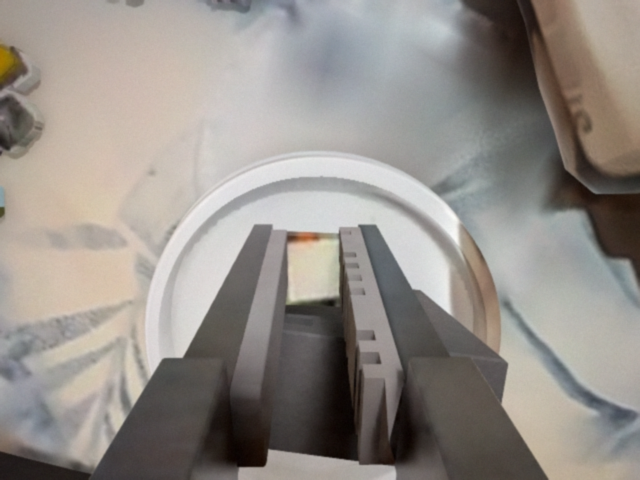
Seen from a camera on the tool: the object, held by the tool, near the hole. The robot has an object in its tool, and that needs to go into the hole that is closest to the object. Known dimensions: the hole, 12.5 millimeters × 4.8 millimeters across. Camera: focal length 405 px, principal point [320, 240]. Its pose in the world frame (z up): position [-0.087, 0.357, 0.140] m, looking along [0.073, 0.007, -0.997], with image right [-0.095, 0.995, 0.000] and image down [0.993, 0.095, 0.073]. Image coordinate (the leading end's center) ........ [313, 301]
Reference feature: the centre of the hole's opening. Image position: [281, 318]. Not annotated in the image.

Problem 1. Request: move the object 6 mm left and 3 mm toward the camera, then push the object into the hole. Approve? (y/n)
No. Swing the object's tail end 5° right and 9° away from the camera, pivoting on its leading end. Turn it 3° clockwise, as seen from its tail end. Then make that move, and push it straight in.

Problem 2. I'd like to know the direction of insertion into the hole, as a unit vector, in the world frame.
[1.00, -0.04, 0.00]

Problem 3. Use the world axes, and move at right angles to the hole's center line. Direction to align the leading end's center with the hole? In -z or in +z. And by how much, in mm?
+z, 3 mm

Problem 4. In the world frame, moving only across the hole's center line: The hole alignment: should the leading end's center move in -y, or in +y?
-y

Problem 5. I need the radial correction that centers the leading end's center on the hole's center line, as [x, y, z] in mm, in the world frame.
[-0.2, -5.9, 2.7]

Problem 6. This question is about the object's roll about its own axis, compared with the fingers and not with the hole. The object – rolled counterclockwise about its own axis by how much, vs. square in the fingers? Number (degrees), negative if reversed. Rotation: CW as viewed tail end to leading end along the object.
0

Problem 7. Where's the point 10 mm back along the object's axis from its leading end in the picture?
[315, 255]

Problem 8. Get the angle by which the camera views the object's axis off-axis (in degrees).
68°

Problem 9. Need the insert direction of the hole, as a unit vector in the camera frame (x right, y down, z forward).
[-0.13, 0.99, 0.07]

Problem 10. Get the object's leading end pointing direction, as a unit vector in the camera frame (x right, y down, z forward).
[-0.05, 0.97, 0.23]

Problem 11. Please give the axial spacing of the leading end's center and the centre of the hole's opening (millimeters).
4 mm

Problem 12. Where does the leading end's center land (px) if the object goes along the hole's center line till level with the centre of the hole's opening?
[311, 319]
